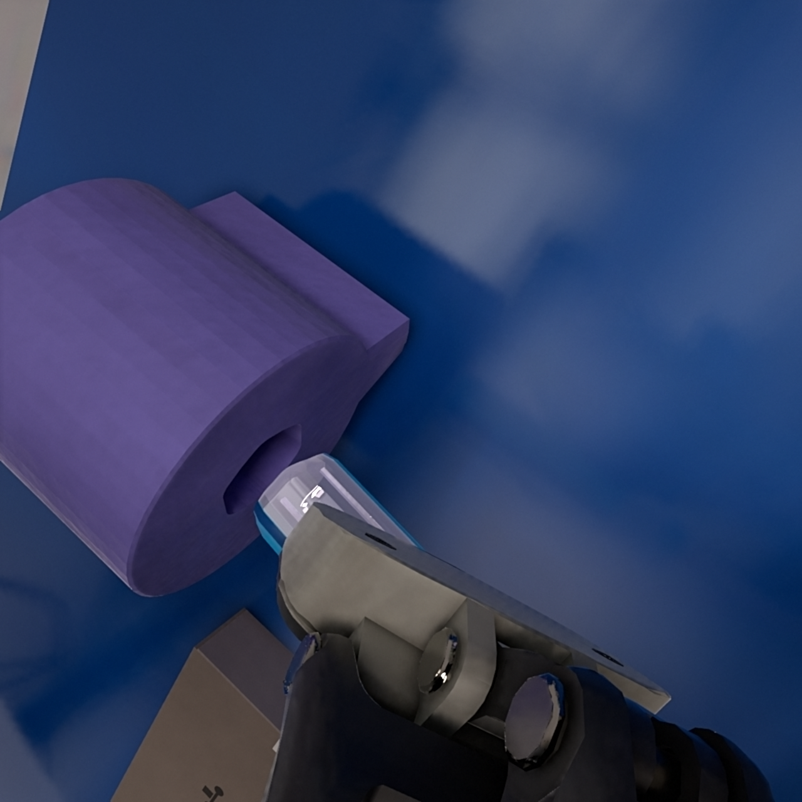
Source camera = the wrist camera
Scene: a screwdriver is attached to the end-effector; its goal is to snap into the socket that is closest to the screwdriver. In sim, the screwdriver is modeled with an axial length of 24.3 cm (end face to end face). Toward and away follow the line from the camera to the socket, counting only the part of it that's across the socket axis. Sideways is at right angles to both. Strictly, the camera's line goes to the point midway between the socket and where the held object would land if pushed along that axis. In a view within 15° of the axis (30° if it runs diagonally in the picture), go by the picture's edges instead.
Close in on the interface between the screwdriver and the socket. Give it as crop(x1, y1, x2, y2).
crop(150, 350, 330, 530)
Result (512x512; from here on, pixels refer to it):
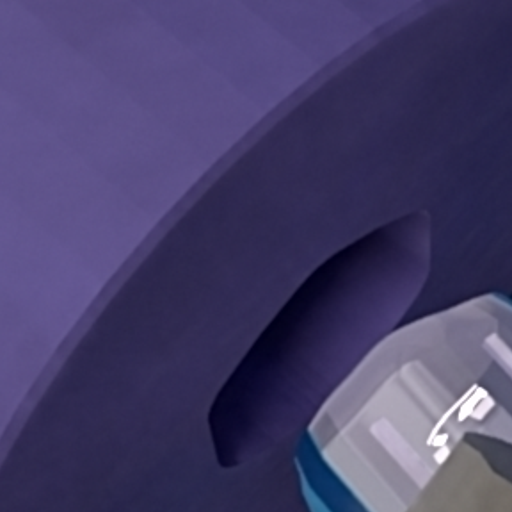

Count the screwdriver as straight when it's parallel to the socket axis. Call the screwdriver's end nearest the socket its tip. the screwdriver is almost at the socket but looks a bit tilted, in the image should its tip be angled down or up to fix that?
its tip should be angled down.

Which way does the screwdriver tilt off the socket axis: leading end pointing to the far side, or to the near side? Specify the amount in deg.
5° to the far side

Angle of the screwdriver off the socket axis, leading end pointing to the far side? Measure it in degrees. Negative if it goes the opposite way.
5

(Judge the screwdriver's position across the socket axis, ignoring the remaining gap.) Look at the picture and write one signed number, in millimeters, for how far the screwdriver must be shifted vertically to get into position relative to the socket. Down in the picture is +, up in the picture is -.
+1 mm

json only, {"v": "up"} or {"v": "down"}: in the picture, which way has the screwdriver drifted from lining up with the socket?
{"v": "up"}

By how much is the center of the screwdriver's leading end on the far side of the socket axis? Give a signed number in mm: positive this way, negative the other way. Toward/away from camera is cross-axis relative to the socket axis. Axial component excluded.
2

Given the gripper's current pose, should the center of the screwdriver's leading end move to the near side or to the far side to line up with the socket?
Near side
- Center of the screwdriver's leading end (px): [389, 378]
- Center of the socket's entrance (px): [325, 339]
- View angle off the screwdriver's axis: 68°

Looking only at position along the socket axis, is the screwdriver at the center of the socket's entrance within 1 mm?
No
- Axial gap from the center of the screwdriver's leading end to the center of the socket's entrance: 5 mm
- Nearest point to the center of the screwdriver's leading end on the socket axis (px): [376, 383]
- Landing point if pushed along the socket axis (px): [338, 335]
